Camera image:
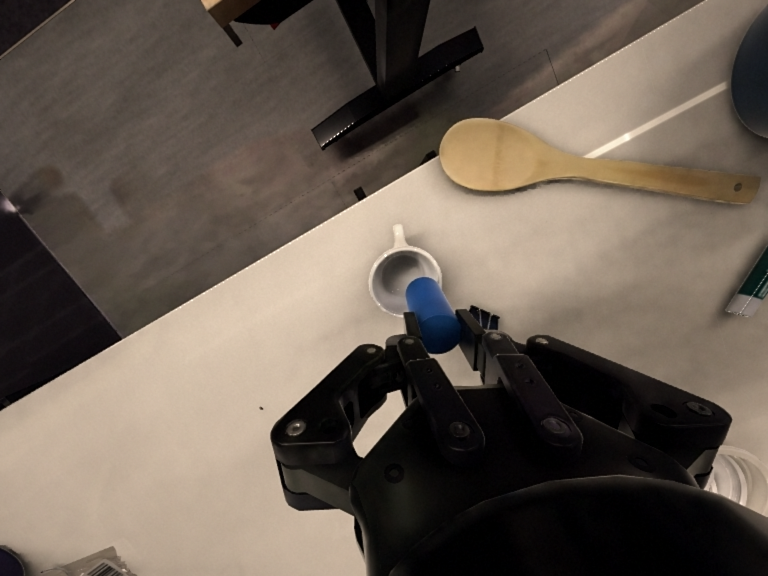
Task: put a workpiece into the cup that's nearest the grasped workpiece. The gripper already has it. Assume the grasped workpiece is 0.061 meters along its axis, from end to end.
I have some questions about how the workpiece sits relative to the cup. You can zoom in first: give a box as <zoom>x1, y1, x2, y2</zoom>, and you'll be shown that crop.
<zoom>320, 220, 510, 410</zoom>
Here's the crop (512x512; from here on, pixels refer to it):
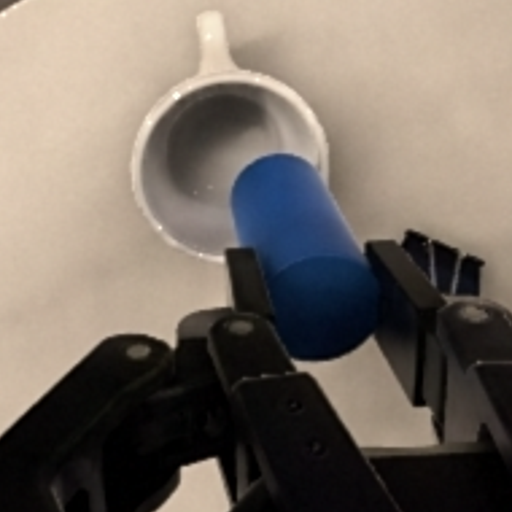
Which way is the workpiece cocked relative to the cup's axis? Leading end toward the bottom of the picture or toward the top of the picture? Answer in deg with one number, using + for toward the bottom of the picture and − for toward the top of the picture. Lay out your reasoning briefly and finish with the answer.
Leading end at (277, 197)
50 mm back along its center line: (310, 285)
If it were straight, that would be at (309, 249)
The difference has a component of 36.8 px toward the bottom of the picture
At about 3.99 px/mm, that's 36.8 / 3.99 = 9.2 mm
Its rear end leans asin(9.2 / 50) = 11° that way, so its leading end points toward the top of the picture
Final answer: -11
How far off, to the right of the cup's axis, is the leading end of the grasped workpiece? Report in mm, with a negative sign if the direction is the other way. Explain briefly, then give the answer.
Leading end at (277, 197), cup at (231, 173)
Gap along the axis ≈ 8.0 mm
Pushed straight in, it lands at (274, 191)
Its miss has a component of 42.9 px to the right
Scale that way ≈ 3.18 px/mm
Offset = 42.9 / 3.18 = 13.5 mm
Final answer: 13.5
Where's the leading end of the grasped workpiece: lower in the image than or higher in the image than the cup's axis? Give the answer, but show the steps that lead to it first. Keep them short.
Leading end at (277, 197), cup at (231, 173)
Gap along the axis ≈ 8.0 mm
Pushed straight in, it lands at (274, 191)
Its miss has a component of 18.0 px toward the bottom of the picture
Scale that way ≈ 3.1 px/mm
Offset = 18.0 / 3.1 = 5.8 mm
Final answer: Lower
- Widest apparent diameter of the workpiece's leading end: 97 px
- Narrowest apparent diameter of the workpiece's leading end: 86 px
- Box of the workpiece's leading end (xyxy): [230, 153, 325, 239]
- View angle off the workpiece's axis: 26°
